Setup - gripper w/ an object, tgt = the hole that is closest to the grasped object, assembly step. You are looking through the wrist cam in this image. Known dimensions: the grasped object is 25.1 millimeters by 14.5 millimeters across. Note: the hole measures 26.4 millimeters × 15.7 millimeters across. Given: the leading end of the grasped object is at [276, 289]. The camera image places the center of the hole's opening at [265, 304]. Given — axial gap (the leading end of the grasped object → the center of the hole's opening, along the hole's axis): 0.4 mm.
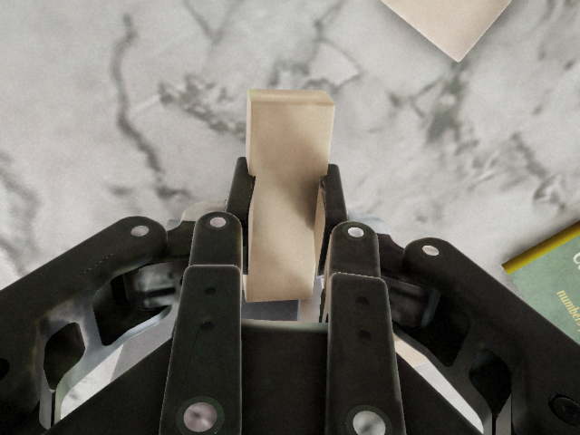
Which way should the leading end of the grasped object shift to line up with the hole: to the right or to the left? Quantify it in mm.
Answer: left, 4.0 mm

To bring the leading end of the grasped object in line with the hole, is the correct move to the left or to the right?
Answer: left

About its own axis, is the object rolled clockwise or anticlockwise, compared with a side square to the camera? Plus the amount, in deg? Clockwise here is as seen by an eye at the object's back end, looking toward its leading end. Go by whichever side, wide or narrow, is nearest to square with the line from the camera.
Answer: anticlockwise, 11 degrees

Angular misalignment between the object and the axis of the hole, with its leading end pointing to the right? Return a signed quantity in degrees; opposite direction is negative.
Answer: 0

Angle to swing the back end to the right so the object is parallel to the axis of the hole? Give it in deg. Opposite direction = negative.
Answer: 0

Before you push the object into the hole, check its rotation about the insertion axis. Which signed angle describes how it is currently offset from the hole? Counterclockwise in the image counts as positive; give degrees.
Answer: +8°

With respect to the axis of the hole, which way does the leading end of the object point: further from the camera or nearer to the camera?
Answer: nearer

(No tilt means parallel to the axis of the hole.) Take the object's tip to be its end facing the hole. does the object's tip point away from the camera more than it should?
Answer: no

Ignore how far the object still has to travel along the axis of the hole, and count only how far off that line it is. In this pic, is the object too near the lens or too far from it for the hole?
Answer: Too far

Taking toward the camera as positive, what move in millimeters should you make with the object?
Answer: 8.6 mm

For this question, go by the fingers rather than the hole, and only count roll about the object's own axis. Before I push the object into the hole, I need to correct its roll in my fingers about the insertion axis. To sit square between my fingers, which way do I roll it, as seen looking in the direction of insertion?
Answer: Clockwise

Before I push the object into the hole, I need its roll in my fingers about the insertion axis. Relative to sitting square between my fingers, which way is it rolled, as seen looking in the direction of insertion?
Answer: Counterclockwise

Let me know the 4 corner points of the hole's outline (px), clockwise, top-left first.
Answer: [231, 289], [299, 291], [301, 321], [227, 319]

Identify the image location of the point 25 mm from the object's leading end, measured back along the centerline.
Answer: [280, 234]

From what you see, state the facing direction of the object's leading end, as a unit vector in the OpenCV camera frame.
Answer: [-0.07, 0.86, 0.51]

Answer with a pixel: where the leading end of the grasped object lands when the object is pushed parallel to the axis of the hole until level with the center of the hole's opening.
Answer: [276, 289]
